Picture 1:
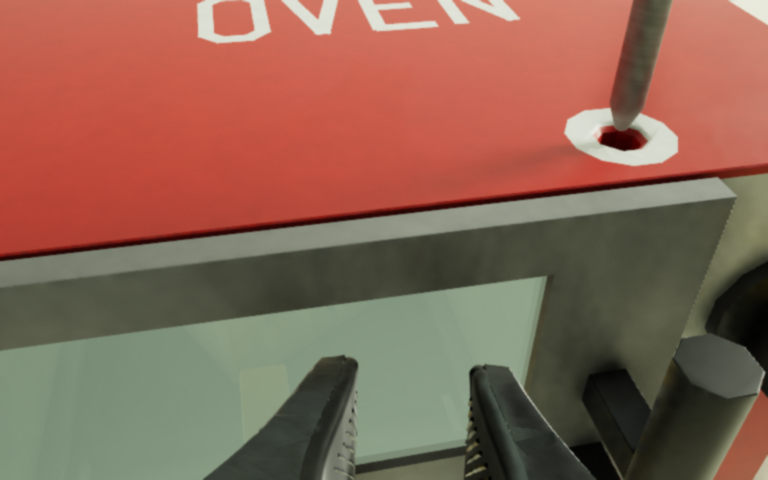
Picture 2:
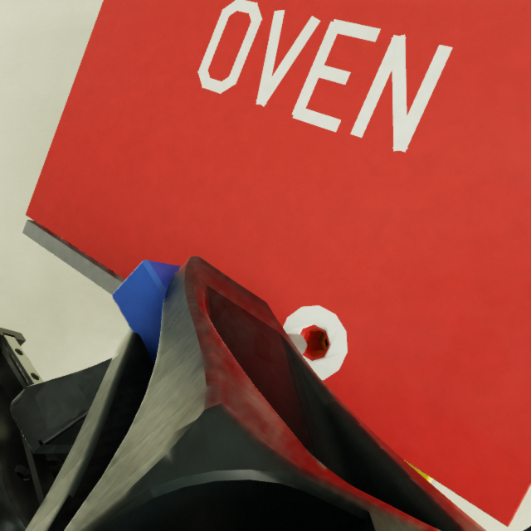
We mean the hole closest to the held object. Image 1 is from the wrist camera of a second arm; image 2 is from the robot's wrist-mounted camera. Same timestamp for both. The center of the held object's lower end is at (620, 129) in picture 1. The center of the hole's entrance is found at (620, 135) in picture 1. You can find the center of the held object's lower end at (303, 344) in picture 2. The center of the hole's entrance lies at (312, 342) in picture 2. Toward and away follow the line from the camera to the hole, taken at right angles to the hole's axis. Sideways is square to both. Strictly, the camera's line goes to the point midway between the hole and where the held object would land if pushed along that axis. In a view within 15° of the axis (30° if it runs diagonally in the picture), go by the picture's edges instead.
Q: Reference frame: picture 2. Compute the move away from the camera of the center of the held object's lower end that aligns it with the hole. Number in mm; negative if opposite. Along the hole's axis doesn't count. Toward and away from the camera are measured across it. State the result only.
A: -1.6

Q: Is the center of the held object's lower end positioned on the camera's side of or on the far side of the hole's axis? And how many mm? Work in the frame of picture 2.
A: far side, 1.6 mm
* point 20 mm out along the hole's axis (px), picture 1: (647, 30)
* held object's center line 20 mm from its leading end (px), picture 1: (647, 20)
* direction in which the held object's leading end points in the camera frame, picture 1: [-0.02, 0.79, 0.61]
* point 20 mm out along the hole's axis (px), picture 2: (277, 345)
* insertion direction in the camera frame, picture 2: [0.50, 0.09, 0.86]
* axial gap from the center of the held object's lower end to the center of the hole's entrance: 2.1 mm
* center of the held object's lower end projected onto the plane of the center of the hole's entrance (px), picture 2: (307, 344)
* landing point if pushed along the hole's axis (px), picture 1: (617, 139)

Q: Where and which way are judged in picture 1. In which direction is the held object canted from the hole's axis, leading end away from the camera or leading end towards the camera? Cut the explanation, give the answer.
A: towards

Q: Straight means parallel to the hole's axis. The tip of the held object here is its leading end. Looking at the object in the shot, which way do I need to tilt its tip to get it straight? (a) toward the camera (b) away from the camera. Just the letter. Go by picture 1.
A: b
